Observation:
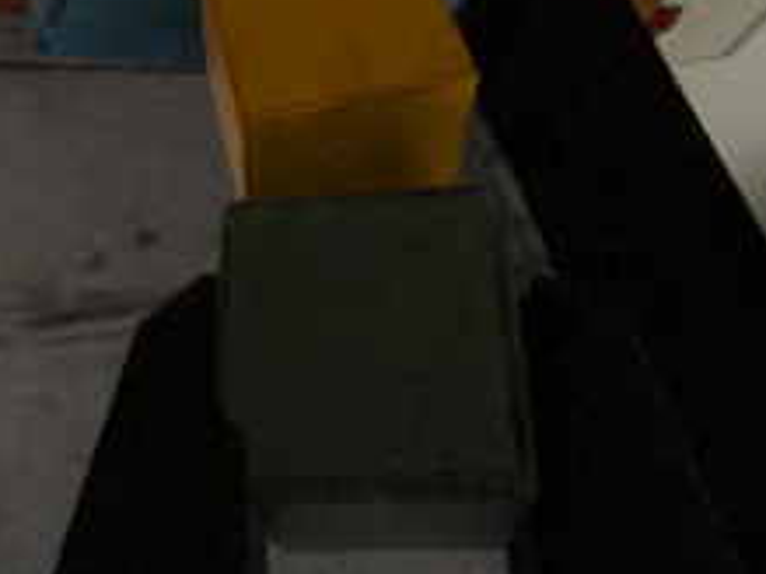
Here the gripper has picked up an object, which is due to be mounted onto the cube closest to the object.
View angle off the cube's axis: 60 degrees
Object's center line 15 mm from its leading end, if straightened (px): (419, 373)
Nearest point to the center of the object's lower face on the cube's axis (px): (385, 248)
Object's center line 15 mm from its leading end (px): (382, 382)
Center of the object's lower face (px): (376, 244)
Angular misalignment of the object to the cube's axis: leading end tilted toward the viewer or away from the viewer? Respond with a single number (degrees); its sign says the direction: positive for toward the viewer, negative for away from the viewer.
2
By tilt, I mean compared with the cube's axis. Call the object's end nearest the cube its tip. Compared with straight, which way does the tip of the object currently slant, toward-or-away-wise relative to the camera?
Toward the camera
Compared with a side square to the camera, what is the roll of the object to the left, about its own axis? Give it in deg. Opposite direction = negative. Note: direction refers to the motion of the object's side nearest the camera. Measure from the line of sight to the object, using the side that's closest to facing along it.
7
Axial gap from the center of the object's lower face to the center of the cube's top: 11 mm
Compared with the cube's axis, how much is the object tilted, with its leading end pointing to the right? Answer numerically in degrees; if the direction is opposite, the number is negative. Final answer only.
15
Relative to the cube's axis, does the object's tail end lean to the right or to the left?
Left
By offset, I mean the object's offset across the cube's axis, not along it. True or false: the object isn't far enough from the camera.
True
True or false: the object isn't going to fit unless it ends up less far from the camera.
False
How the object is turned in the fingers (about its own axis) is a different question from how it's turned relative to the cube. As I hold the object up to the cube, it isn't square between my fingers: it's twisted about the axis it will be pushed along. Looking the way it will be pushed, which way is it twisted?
Counterclockwise
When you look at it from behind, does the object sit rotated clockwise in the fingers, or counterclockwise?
counterclockwise
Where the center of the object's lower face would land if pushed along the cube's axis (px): (349, 162)
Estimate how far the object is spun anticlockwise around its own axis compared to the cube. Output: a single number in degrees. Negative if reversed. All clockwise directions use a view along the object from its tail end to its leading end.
12
